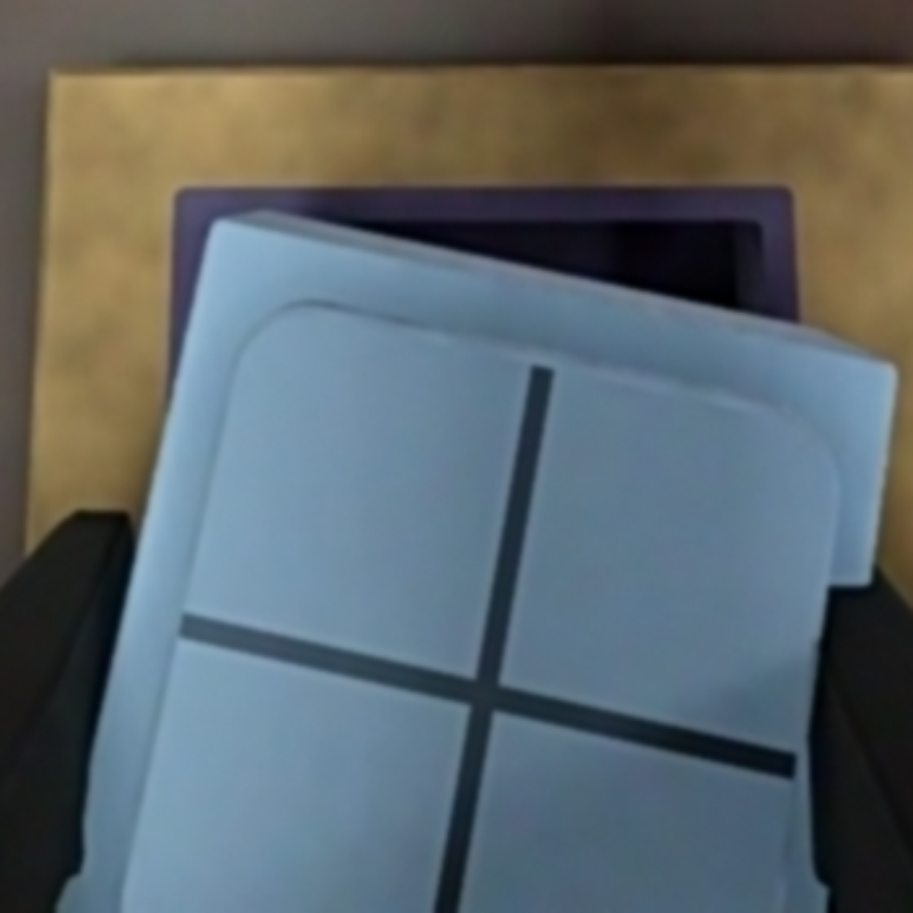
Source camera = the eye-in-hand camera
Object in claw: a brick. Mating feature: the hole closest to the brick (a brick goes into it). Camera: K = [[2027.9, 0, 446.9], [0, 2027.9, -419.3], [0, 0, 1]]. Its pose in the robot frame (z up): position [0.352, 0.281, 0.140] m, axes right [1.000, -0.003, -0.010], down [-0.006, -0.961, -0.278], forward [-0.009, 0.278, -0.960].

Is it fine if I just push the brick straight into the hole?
Not yet. Turn the brick 12° anticlockwise, as seen from its back end. Then guide it straight in.
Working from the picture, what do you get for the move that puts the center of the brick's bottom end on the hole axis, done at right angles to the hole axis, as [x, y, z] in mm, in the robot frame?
[0.2, 0.1, 0.0]
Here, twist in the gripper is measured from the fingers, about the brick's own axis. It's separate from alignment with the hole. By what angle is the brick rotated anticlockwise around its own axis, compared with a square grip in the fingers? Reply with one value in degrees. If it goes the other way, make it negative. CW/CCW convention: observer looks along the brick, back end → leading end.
-11
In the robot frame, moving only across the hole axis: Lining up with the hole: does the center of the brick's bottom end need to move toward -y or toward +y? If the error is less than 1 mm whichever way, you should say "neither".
neither
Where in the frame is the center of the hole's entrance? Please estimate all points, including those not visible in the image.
(485, 521)
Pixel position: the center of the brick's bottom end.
(484, 580)
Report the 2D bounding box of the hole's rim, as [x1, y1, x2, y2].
[187, 219, 789, 847]
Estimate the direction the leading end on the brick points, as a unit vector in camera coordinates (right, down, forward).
[0.02, 0.28, 0.96]
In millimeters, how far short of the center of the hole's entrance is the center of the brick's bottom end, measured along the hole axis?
Can't tell exactly when looking along the axis: roughly 6 to 20 mm. A look from the side would settle it.
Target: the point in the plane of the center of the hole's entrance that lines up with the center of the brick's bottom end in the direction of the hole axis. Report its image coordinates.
(482, 523)
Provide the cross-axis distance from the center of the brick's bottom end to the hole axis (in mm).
0.3 mm
